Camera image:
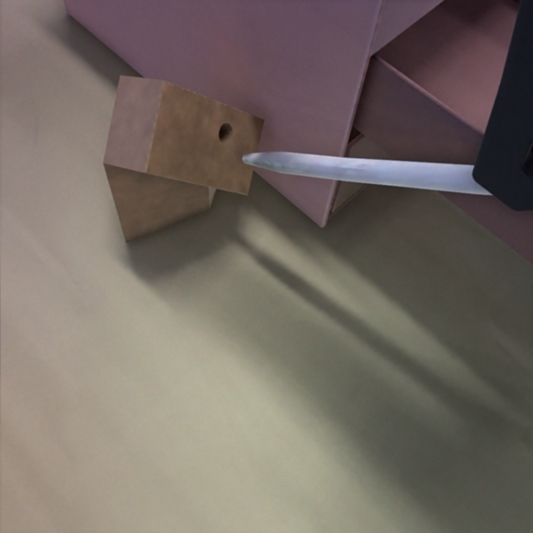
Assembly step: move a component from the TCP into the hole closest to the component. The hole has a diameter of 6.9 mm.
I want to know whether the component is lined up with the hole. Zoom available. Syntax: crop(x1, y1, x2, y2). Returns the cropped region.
crop(180, 70, 330, 220)
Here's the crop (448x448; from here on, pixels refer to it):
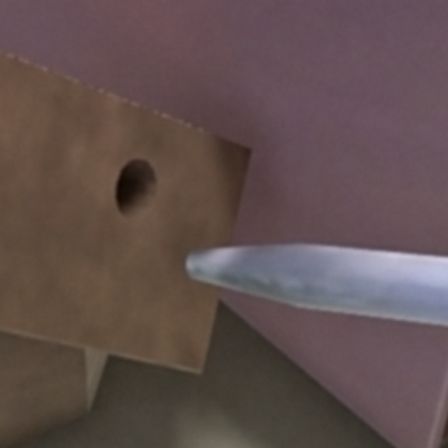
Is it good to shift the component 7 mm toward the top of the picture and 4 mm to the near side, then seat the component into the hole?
Not yet. Tilt the component's tail end 4° toward the bottom of the picture and 4° to the far side, pivoting on its leading end. Then make that move, and push it straight in.
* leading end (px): (196, 264)
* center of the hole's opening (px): (136, 189)
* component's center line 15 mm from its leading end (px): (299, 273)
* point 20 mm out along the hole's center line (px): (278, 213)
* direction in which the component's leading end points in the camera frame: [-0.75, -0.17, 0.64]
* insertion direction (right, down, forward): [-0.78, -0.25, 0.58]
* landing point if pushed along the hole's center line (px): (151, 255)
